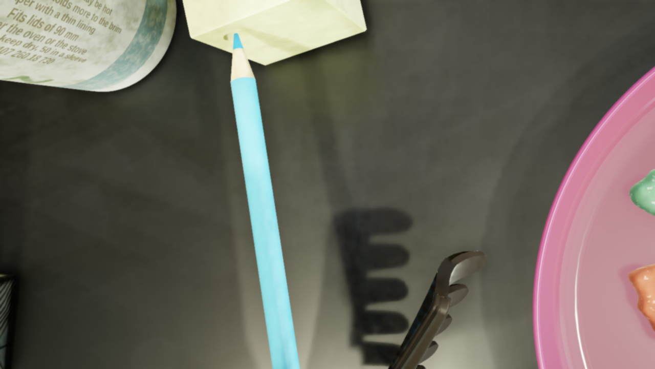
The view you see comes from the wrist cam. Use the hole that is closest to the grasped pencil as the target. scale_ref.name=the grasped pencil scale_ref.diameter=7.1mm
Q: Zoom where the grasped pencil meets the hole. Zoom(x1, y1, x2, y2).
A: zoom(130, 0, 280, 150)
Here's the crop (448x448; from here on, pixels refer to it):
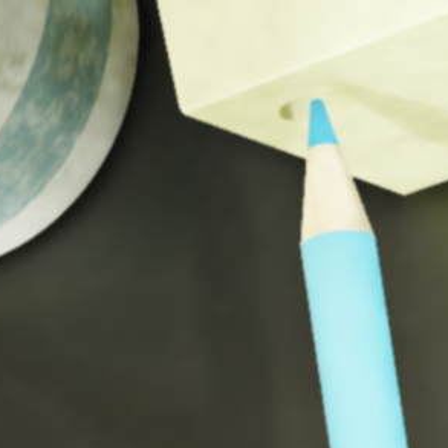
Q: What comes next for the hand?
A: Swing the grasped pencil's back end 3° right and 4° away from the camera, pivoting on its leading end. Move the grasped pencil 9 mm away from the camera. Then push it straight in.
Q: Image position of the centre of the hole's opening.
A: [316, 106]
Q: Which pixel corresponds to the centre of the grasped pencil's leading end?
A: [316, 99]
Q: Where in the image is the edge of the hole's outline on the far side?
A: [318, 119]
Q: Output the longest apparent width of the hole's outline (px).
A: 76 px
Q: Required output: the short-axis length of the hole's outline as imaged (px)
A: 26 px
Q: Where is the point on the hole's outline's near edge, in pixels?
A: [313, 93]
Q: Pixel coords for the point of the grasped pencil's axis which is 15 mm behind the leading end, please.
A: [338, 247]
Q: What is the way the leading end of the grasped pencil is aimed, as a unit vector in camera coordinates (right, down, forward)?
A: [-0.16, -0.98, 0.13]
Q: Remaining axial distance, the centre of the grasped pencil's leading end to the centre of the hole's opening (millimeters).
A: 3 mm
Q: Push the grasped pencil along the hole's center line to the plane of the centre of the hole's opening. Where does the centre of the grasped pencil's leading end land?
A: [310, 73]
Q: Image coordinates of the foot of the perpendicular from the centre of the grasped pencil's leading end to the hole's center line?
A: [321, 130]
